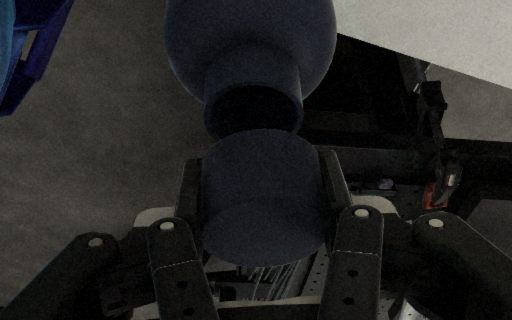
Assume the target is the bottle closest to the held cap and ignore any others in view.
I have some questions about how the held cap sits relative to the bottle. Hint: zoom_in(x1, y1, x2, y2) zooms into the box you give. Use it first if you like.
zoom_in(150, 0, 390, 240)
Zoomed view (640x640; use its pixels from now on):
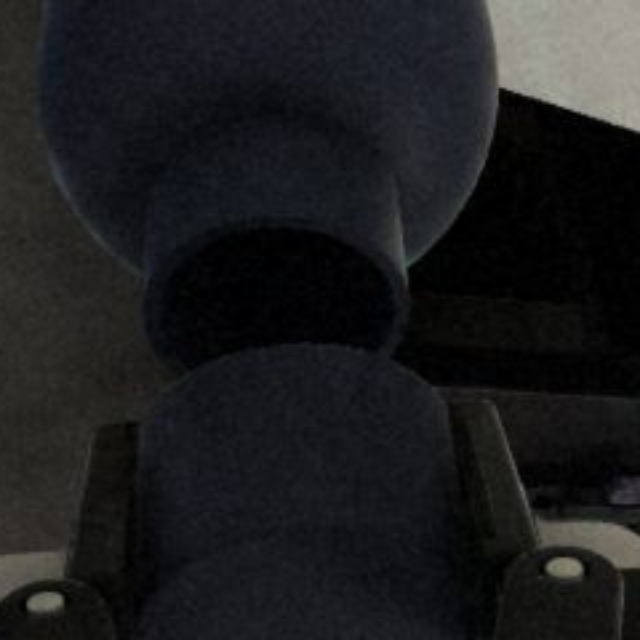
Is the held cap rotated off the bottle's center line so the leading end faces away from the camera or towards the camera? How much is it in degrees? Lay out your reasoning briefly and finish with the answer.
Leading end at (294, 448)
20 mm back along its center line: (302, 574)
If it were straight, that would be at (300, 573)
The difference has a component of 1.1 px away from the camera
At about 4.59 px/mm, that's 1.1 / 4.59 = 0.2 mm
Its back end leans asin(0.2 / 20) = 1° that way, so its leading end points towards the camera
So: Towards, 1 deg
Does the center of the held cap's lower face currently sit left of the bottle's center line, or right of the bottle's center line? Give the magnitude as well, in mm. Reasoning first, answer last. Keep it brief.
Leading end at (294, 448), bottle at (276, 316)
Gap along the axis ≈ 17.8 mm
Pushed straight on, it lands at (289, 349)
Its miss has a component of 11.8 px right
Scale that way ≈ 7.25 px/mm
Offset = 11.8 / 7.25 = 1.6 mm
So: Right, 1.6 mm
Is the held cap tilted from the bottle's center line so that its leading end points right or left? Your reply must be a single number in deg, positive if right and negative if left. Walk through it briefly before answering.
Leading end at (294, 448)
20 mm back along its center line: (302, 574)
If it were straight, that would be at (300, 573)
The difference has a component of 2.7 px right
At about 8.11 px/mm, that's 2.7 / 8.11 = 0.3 mm
Its back end leans asin(0.3 / 20) = 1° that way, so its leading end points left
So: -1
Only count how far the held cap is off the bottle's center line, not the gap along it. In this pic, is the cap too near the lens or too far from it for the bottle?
Too far
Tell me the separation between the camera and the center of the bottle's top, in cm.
20.1 cm
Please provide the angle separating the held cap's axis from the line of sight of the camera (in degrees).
52 deg
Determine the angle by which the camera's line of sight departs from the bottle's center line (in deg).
46 deg
